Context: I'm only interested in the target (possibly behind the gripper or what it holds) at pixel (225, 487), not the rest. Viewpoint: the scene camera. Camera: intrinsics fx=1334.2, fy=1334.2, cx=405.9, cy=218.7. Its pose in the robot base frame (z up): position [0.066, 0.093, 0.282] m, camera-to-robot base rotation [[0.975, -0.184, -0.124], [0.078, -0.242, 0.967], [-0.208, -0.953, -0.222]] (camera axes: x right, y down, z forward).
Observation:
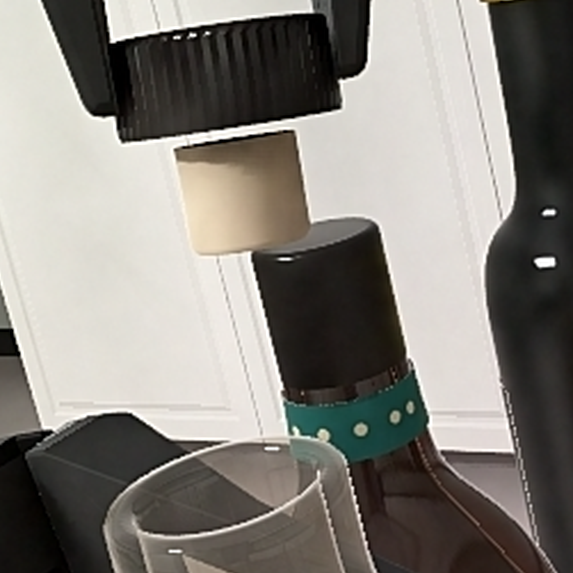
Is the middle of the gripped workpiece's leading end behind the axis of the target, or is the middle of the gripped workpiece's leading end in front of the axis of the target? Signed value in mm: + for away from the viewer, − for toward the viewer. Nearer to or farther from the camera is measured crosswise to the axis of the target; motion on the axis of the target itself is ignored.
+12
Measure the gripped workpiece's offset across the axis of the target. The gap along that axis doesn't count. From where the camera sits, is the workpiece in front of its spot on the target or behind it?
behind
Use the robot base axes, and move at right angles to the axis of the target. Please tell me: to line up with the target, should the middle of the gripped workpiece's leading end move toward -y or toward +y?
-y
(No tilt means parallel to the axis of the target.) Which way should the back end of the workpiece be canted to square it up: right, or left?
It should be canted left.
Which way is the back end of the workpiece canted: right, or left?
It's canted right.
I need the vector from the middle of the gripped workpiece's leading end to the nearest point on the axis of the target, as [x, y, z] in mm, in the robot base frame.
[-6.8, -14.4, 0.0]
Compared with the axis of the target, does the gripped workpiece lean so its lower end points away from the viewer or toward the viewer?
toward
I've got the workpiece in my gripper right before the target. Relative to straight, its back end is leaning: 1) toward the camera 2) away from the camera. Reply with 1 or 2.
2
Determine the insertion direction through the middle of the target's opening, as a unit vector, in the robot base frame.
[0.00, 0.00, -1.00]
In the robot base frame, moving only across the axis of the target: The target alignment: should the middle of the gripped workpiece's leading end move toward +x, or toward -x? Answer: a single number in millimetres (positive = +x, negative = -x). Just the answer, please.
-7
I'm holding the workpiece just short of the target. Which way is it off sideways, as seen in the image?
Right.
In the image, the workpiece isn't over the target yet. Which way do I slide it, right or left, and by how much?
Left, 11 mm
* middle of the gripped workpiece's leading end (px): x=252, y=244
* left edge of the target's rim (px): x=130, y=514
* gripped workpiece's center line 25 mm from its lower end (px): x=219, y=47
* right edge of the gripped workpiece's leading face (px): x=311, y=234
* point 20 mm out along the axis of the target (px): x=184, y=333
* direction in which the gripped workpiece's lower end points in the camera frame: [0.15, 0.98, 0.11]
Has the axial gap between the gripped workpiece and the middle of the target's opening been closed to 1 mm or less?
no
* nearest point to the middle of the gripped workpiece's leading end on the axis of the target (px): x=172, y=287
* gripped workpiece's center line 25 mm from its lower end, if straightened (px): x=204, y=50
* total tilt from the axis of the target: 7°
